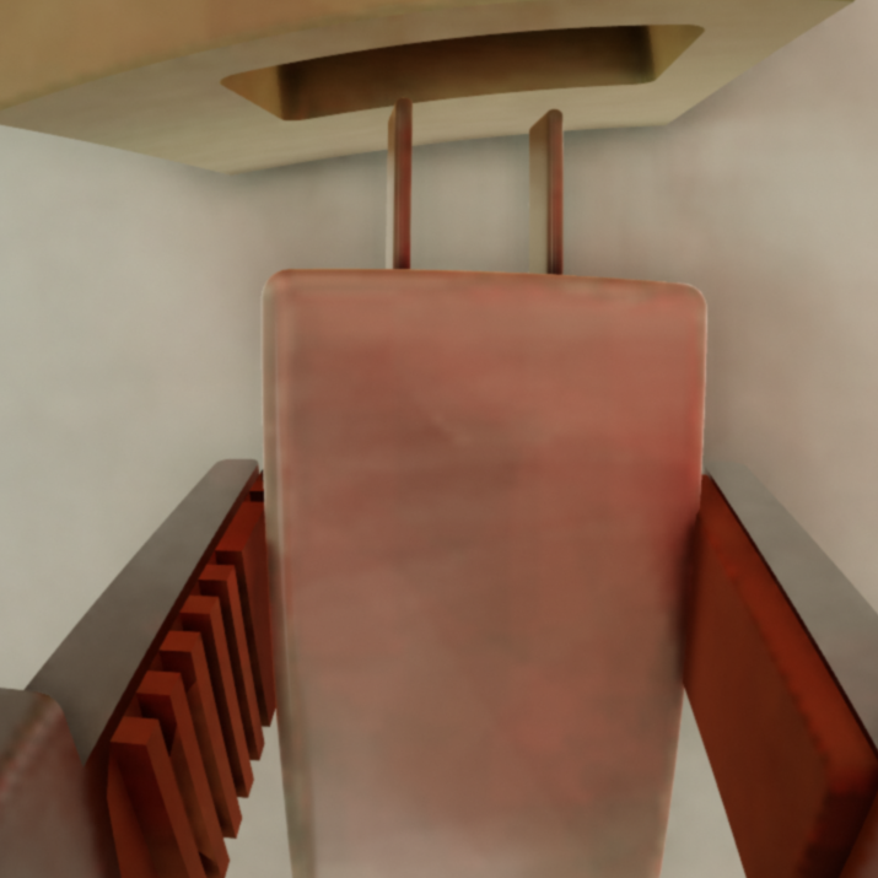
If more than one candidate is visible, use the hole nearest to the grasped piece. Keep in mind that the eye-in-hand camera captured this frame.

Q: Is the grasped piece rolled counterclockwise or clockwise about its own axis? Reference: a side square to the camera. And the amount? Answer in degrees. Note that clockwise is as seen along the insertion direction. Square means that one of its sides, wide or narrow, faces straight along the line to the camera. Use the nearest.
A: clockwise, 12 degrees
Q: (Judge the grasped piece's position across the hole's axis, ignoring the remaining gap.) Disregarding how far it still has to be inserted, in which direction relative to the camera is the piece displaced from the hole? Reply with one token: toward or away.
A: away
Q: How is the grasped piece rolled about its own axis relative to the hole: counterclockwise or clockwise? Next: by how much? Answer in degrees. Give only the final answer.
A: clockwise, 14 degrees
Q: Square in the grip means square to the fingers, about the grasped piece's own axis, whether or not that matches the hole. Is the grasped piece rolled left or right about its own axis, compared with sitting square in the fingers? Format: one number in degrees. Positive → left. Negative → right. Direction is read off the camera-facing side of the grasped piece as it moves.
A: -12
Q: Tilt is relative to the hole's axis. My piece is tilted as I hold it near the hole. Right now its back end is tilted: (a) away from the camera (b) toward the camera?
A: b
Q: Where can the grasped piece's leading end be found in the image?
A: [474, 111]
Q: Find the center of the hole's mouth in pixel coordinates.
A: [464, 71]
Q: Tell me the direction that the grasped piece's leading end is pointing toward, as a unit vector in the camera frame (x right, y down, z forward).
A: [0.01, -0.98, -0.18]
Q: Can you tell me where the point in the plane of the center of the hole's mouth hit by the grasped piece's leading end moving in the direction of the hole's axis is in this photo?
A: [470, 78]
